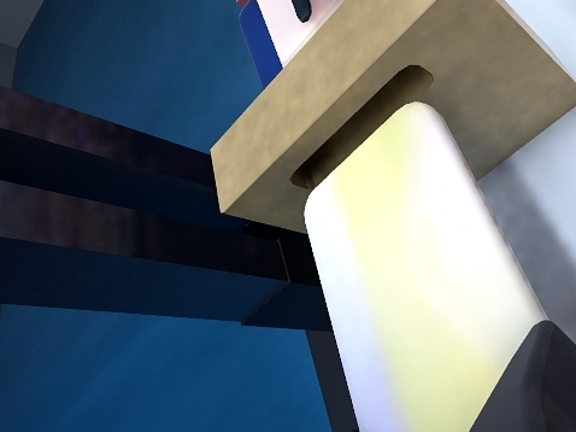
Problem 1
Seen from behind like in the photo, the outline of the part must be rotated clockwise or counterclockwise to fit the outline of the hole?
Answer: clockwise
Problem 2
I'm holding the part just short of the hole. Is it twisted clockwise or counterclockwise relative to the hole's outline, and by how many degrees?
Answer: Counterclockwise, 2 degrees.
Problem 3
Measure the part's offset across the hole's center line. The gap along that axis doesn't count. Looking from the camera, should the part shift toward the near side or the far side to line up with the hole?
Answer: Far side
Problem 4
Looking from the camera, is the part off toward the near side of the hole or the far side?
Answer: Near side
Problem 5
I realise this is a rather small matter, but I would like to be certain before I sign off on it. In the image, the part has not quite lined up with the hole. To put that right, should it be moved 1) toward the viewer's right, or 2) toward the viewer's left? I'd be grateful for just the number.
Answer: 1
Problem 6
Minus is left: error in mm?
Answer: -1 mm
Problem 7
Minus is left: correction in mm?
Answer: 1 mm
